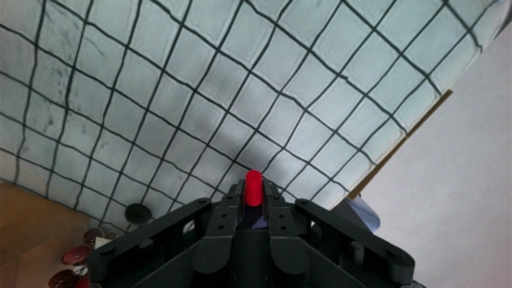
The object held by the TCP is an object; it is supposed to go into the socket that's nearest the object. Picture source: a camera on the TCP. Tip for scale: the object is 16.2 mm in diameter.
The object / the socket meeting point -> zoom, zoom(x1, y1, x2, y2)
zoom(200, 140, 300, 240)
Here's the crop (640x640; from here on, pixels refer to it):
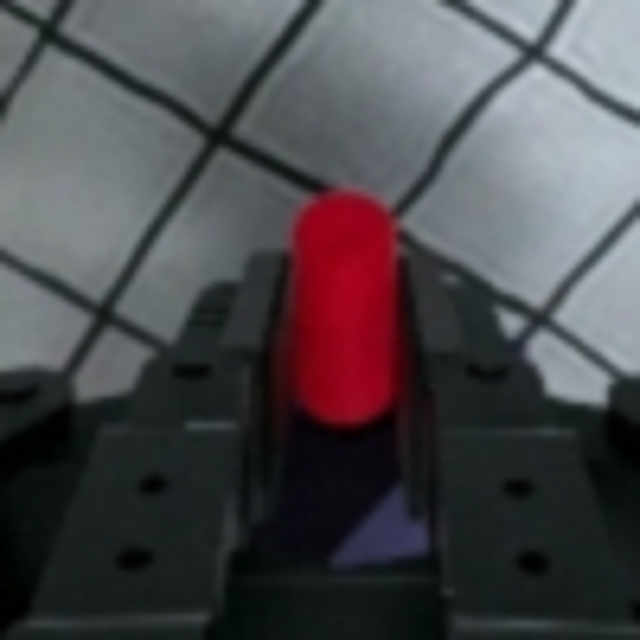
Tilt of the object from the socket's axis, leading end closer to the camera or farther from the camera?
farther
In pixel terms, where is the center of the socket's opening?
(351,397)
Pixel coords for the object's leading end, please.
(346,381)
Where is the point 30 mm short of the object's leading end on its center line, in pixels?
(345,254)
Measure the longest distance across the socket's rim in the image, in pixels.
114 px
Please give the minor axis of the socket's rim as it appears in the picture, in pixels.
78 px
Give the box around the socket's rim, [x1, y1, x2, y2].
[294, 360, 408, 438]
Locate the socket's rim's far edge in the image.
(349,360)
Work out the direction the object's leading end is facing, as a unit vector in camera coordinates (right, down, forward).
[0.00, 0.82, 0.57]
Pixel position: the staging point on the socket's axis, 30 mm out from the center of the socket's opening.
(344,241)
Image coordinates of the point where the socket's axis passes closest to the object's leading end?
(350,369)
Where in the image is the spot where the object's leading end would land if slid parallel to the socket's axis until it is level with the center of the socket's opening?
(347,408)
